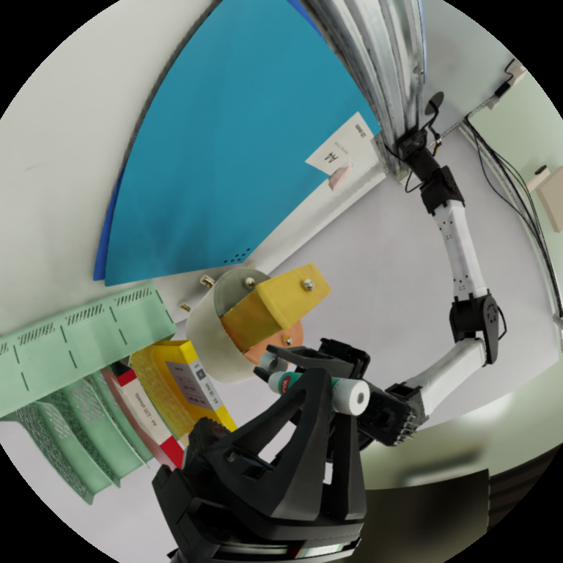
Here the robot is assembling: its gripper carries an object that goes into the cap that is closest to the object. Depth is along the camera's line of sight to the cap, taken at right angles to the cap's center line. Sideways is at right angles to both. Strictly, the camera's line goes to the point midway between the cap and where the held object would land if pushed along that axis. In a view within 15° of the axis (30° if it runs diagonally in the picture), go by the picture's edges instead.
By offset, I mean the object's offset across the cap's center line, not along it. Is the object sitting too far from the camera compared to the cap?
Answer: No
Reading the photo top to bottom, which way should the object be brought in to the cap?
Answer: Toward the top
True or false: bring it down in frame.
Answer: False
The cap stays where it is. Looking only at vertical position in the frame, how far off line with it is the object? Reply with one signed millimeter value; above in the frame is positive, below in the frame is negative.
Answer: -9.6 mm
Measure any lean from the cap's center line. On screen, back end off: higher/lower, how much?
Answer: Higher, 15°
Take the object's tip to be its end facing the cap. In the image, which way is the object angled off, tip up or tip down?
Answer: Tip down
